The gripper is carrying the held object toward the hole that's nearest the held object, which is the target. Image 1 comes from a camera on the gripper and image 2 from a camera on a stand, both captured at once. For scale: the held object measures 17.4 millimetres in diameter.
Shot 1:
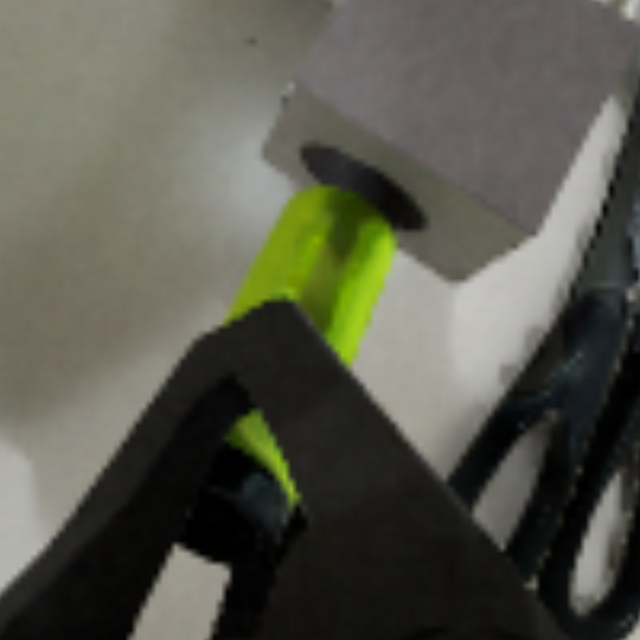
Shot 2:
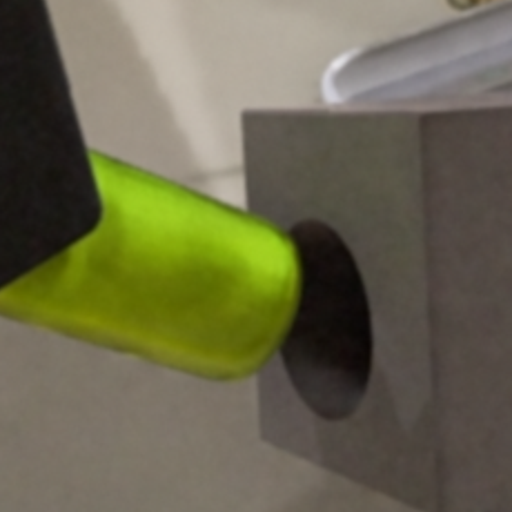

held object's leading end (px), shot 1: (341, 226)
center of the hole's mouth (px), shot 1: (362, 188)
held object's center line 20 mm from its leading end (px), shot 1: (291, 333)
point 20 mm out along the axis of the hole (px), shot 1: (292, 304)
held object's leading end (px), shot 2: (256, 305)
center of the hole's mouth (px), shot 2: (319, 319)
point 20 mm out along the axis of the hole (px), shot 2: (142, 348)
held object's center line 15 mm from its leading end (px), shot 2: (130, 261)
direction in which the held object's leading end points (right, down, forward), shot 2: [0.74, 0.33, 0.59]
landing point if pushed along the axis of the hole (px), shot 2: (318, 296)
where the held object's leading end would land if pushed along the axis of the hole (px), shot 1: (366, 184)
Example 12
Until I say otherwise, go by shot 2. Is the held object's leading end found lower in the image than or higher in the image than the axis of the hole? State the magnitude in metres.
0.002 m higher
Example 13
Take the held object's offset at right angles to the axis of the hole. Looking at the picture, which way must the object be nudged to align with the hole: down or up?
Down
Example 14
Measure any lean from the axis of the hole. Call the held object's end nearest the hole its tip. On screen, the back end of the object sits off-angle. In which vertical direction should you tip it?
Down
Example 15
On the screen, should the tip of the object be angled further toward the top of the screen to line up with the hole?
Yes
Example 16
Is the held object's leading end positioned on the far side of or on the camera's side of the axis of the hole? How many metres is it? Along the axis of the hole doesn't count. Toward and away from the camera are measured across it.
0.001 m to the camera's side
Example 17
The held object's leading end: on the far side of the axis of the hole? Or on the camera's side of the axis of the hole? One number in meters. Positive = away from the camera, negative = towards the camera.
-0.001
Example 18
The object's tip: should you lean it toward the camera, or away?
toward
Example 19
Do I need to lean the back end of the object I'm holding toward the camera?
No.
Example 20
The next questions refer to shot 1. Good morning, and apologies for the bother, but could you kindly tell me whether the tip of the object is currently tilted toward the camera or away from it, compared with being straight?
Away
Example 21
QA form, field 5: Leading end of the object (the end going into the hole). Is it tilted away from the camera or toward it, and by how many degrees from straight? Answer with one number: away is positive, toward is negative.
25°
